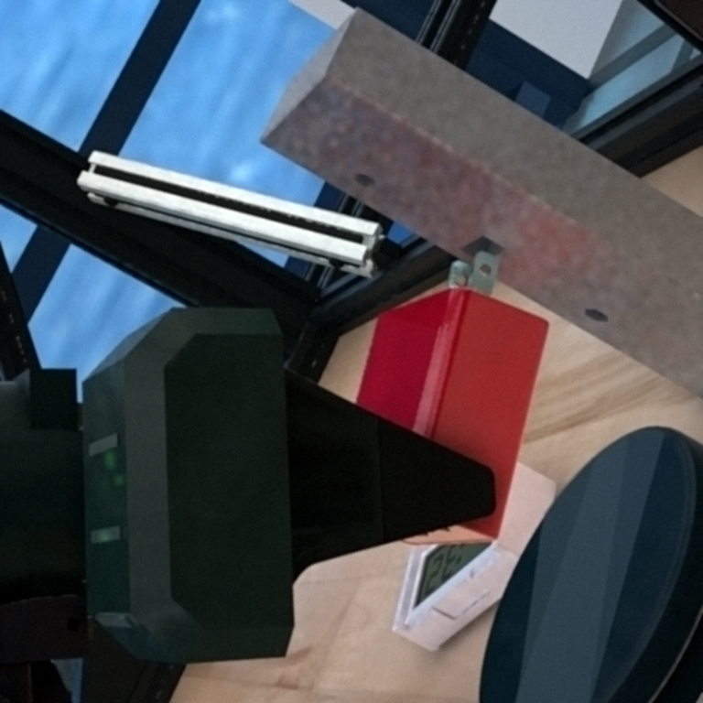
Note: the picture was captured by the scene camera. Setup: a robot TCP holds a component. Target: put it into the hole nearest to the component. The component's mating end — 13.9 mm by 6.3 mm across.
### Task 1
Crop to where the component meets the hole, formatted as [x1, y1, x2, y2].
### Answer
[300, 200, 610, 510]
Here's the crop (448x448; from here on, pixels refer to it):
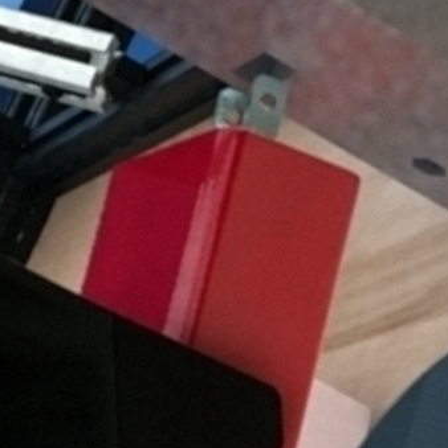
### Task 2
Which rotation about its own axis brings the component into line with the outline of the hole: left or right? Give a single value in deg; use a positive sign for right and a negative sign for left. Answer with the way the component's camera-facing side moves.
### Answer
-4
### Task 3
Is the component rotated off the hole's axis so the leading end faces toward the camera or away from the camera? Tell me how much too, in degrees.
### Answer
Toward, 4°
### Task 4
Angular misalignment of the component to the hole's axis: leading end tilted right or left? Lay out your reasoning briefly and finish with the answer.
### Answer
Leading end at [255, 86]
30 mm back along its center line: [213, 247]
If it were straight, that would be at [189, 235]
The difference has a component of 27.6 px right
At about 5.89 px/mm, that's 27.6 / 5.89 = 4.7 mm
Its back end leans asin(4.7 / 30) = 9° that way, so its leading end points left
Final answer: Left
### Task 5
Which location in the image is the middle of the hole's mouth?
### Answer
[264, 71]
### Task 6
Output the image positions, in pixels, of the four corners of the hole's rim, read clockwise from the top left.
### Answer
[230, 71], [264, 51], [299, 72], [264, 91]
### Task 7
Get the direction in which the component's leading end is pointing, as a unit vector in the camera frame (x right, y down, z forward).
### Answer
[0.25, -0.93, 0.25]
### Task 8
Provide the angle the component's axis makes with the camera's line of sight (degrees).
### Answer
71°
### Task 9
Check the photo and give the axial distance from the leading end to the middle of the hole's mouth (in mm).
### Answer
3.2 mm
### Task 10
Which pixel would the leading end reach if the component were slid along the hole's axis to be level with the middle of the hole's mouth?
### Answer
[262, 70]
